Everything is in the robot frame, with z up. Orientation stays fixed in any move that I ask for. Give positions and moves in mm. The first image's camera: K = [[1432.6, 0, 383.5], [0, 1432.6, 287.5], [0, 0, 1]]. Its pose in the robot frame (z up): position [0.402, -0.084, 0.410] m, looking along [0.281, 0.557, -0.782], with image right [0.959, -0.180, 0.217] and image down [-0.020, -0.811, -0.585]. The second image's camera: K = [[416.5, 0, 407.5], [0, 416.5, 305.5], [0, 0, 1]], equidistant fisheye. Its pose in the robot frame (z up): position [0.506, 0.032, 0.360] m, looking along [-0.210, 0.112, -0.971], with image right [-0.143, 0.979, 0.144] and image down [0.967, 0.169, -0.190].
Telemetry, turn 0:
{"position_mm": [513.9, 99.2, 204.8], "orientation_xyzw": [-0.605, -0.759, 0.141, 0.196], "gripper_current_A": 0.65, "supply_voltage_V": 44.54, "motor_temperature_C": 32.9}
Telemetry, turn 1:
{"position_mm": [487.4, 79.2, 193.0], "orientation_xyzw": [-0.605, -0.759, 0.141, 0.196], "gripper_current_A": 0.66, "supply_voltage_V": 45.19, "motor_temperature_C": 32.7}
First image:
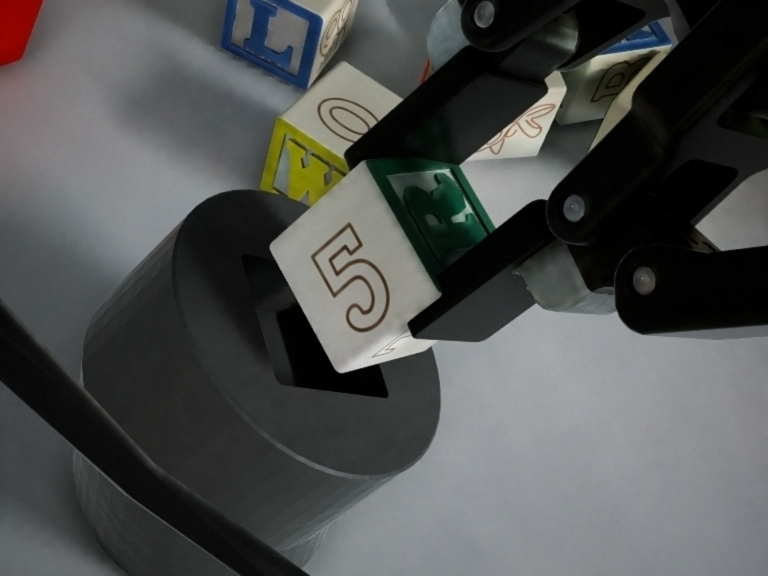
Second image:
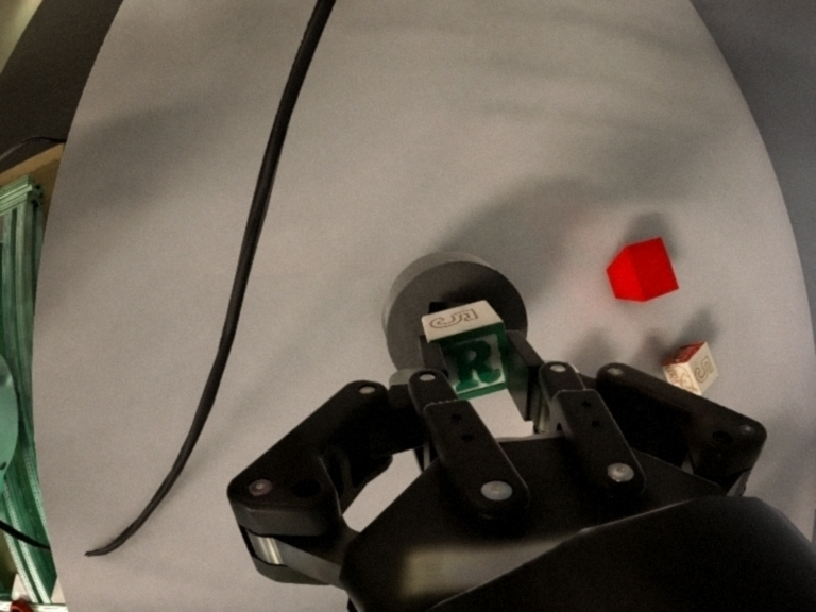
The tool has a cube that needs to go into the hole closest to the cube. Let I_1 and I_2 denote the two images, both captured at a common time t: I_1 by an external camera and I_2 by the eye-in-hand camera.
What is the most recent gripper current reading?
0.66 A

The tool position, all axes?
[487.4, 79.2, 193.0]

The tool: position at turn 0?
[513.9, 99.2, 204.8]

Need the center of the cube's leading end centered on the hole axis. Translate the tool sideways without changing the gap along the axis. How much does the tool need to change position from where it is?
[2.2, 2.4, -1.1]
